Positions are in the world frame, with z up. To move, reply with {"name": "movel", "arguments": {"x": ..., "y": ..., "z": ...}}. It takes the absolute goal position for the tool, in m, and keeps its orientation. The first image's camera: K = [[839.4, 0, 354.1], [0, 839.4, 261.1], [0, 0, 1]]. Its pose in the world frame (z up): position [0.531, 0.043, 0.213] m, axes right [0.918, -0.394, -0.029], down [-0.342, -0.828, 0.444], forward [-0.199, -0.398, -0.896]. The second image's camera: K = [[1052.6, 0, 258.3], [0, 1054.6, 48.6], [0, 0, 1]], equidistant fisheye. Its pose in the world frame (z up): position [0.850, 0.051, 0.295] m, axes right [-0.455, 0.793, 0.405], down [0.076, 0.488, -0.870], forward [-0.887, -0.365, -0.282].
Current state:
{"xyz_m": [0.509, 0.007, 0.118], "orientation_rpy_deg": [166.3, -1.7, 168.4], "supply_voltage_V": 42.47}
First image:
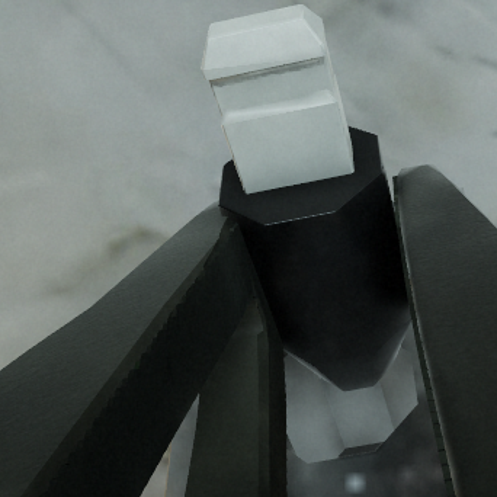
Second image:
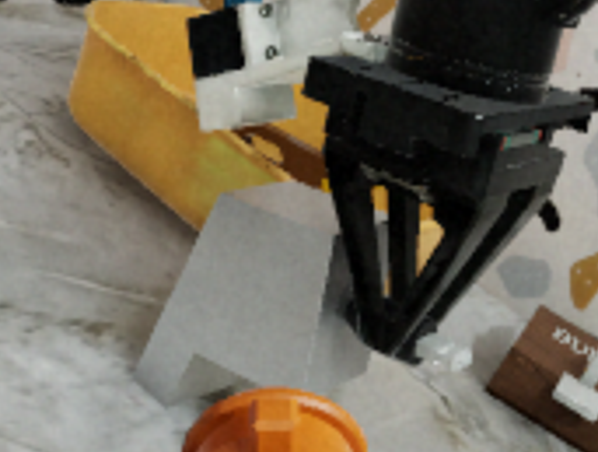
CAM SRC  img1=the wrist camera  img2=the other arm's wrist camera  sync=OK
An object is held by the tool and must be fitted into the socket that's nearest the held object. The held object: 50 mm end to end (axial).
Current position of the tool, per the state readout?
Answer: [0.509, 0.007, 0.118]
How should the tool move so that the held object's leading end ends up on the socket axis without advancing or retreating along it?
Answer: {"name": "movel", "arguments": {"x": 0.506, "y": 0.007, "z": 0.121}}
